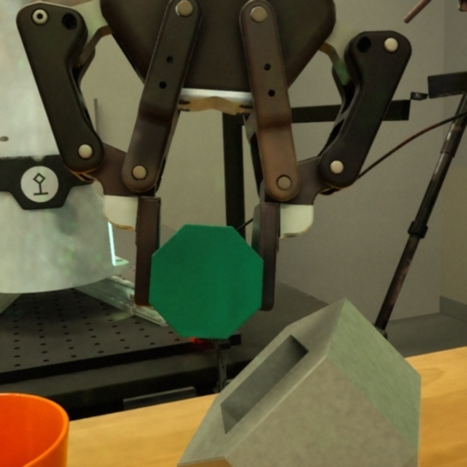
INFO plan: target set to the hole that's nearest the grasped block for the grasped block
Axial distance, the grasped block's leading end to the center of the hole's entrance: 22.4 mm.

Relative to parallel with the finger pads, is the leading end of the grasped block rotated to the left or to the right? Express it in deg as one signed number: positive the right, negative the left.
+46
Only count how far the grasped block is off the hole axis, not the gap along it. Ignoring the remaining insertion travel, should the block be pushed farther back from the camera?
Yes.
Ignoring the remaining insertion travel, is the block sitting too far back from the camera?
No.
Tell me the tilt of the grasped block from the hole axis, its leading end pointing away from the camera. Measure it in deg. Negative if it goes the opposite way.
+1
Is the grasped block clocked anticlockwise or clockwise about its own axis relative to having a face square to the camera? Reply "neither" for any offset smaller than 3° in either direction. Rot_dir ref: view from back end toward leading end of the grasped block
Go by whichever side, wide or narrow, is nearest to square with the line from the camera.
neither
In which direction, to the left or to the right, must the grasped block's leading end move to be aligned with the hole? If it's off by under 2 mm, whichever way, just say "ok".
Left
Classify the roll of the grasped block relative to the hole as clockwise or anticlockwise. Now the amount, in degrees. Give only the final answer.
Anticlockwise, 1°
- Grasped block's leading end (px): (239, 316)
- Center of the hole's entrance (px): (261, 379)
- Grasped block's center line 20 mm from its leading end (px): (201, 276)
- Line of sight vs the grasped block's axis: 82°
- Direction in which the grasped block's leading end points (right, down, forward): [0.68, 0.74, 0.04]
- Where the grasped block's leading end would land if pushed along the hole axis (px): (281, 361)
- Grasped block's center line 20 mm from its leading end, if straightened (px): (200, 277)
